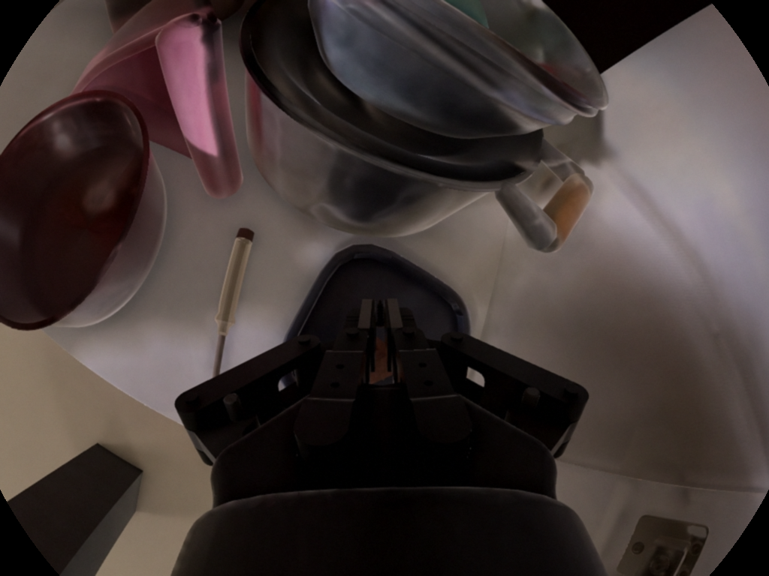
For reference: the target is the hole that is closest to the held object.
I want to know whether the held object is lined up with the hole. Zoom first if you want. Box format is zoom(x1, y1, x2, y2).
zoom(330, 290, 430, 390)
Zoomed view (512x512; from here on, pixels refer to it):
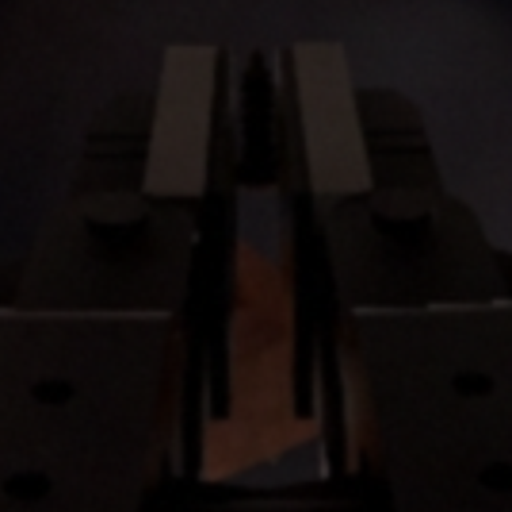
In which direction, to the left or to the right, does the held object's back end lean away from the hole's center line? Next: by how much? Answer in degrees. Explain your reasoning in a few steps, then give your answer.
Leading end at [258, 184]
10 mm back along its center line: [257, 92]
If it were straight, that would be at [258, 101]
The difference has a component of 1.2 px to the left
At about 9.65 px/mm, that's 1.2 / 9.65 = 0.1 mm
Its back end leans asin(0.1 / 10) = 1° that way, so its leading end points to the right
Answer: 1° left
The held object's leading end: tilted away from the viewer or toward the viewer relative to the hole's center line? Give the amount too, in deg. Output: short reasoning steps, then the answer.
If it were straight, the held object would be seen about 59° from end-on
It's seen about 74° from end-on
Its back end leans 74 - 59 = 15° away from the viewer, so its leading end points toward the viewer
Answer: 15° toward
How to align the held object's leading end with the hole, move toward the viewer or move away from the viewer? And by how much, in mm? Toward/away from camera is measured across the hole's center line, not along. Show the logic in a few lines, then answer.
Leading end at [258, 184], hole at [230, 292]
Gap along the axis ≈ 15.7 mm
Pushed straight in, it lands at [258, 306]
Its miss has a component of 14.1 px toward the viewer
Scale that way ≈ 5.2 px/mm
Offset = 14.1 / 5.2 = 2.7 mm
Answer: 2.7 mm away
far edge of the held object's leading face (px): [258, 176]
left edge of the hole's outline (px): [200, 292]
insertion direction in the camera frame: [-0.01, 0.91, 0.41]
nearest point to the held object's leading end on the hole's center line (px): [228, 171]
